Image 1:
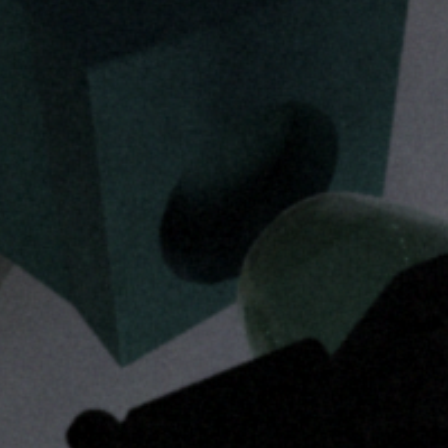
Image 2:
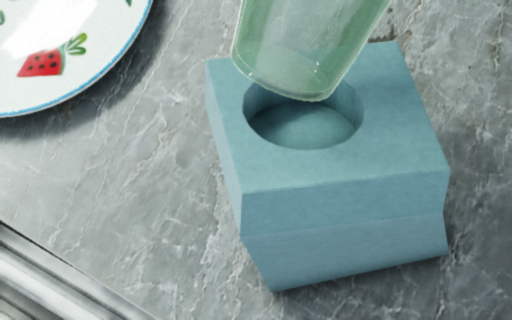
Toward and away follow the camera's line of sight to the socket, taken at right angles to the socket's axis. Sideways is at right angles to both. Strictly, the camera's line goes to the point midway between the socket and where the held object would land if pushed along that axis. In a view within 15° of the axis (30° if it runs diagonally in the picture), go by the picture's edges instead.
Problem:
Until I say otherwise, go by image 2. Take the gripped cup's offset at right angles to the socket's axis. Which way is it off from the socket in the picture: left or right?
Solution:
Left

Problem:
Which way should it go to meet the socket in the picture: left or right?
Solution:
Right

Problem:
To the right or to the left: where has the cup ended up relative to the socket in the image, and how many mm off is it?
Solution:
To the left, 14.3 mm

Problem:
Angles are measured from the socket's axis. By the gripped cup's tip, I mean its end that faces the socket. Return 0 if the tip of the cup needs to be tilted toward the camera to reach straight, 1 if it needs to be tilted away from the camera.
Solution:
1

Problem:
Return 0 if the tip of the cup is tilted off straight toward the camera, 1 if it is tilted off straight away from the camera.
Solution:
0

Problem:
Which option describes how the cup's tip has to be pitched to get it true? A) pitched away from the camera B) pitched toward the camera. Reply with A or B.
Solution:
A

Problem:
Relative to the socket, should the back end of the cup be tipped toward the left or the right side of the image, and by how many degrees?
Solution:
Toward the left side, 17.6 degrees

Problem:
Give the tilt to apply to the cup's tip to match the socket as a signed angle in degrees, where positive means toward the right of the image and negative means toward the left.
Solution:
+17.6°

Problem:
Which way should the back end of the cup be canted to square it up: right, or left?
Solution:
It should be canted left.

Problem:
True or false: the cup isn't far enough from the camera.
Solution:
True

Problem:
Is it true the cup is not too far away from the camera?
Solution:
Yes

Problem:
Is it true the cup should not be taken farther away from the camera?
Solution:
No
